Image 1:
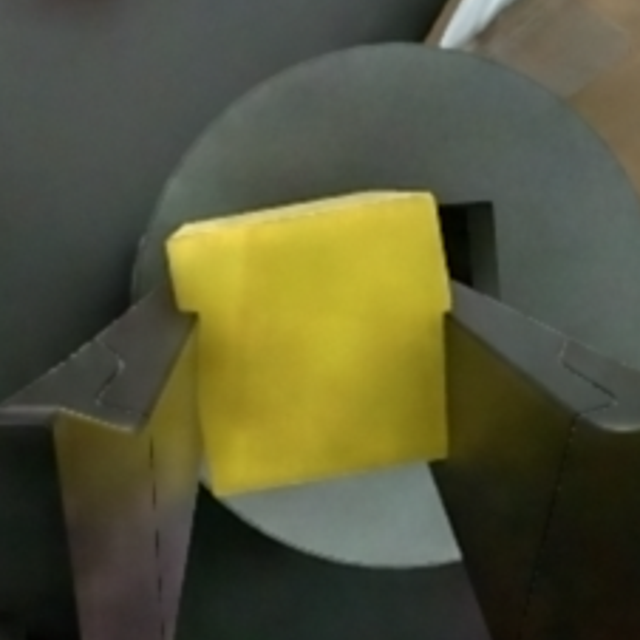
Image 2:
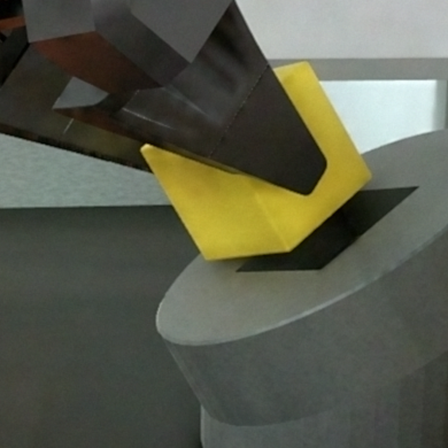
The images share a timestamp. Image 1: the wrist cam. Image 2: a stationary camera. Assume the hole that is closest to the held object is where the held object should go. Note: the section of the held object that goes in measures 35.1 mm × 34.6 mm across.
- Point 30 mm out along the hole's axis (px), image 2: (269, 126)
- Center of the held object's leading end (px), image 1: (294, 301)
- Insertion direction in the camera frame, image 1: [0.00, -0.04, 1.00]
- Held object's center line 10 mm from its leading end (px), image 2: (270, 188)
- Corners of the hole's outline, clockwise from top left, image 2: (233, 272), (330, 192), (421, 185), (320, 270)
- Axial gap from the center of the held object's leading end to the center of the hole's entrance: 1 mm
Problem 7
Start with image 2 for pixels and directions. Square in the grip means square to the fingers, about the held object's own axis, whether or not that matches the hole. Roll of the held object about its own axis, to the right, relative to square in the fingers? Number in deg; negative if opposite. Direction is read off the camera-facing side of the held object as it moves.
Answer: 9.9
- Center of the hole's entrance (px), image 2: (326, 229)
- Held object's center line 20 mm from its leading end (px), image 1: (306, 324)
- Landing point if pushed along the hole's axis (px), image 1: (293, 300)
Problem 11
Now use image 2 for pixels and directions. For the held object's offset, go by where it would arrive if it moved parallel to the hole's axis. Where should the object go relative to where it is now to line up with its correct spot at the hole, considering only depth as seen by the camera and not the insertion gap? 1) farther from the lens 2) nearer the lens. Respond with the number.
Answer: 2
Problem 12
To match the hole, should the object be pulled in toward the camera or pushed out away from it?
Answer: Pulled in
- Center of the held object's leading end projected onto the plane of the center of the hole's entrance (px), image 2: (291, 224)
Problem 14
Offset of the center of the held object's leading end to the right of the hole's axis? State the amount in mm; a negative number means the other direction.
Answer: -7
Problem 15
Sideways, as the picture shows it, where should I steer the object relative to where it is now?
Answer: Further right
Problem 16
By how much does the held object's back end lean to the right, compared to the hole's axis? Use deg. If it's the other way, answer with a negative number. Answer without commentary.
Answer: -1.2
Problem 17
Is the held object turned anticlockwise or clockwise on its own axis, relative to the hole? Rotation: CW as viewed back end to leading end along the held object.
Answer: Anticlockwise
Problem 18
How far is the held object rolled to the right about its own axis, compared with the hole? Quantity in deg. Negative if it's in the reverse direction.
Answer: 4.7
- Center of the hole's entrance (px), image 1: (399, 310)
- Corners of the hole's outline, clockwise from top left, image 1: (287, 219), (492, 199), (509, 399), (306, 418)
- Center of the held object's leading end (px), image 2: (289, 221)
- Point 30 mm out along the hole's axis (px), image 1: (455, 346)
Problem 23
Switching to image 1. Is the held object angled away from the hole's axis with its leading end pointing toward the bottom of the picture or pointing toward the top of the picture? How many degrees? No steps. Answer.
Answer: 1.0° up
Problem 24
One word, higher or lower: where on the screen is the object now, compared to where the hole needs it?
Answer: higher
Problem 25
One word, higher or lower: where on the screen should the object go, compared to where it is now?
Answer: lower
